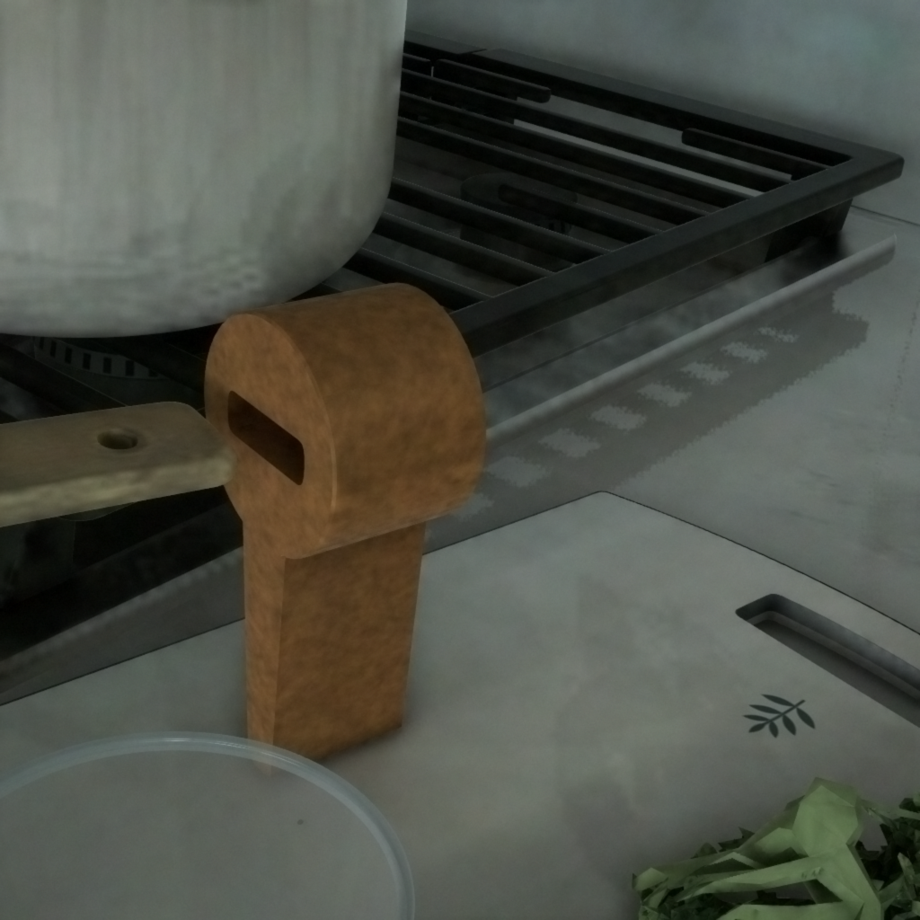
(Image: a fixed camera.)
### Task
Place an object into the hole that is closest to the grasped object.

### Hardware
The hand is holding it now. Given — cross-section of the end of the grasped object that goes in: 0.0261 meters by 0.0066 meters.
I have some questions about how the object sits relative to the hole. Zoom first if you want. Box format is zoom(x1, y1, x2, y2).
zoom(0, 190, 480, 670)
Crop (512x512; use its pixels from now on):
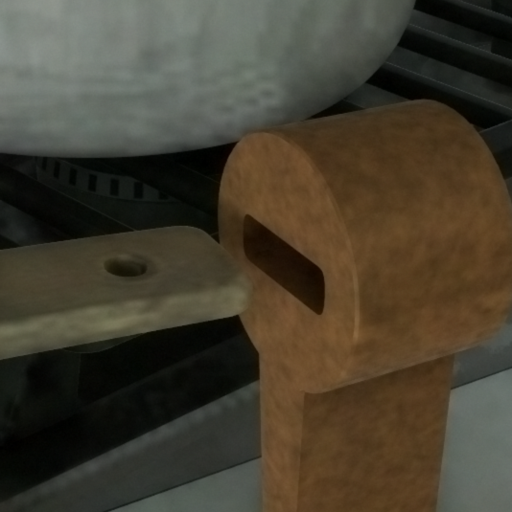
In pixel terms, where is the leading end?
[230, 265]
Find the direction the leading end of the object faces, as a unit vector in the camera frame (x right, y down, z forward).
[0.81, -0.16, 0.56]
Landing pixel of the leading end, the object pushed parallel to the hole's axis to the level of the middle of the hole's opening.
[280, 253]
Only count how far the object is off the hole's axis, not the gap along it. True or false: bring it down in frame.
True
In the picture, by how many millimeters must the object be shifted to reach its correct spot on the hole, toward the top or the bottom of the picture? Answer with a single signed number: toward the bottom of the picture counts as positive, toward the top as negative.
+2 mm
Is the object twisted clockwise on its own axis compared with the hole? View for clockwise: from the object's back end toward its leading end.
Yes
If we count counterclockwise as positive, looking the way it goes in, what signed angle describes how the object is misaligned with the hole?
-3°
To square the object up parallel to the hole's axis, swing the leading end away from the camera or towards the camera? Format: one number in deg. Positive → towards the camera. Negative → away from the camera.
0
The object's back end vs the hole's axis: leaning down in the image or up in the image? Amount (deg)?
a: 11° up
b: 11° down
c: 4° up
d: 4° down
c
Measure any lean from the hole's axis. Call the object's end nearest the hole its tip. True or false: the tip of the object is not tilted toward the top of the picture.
True
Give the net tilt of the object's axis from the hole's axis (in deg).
4°
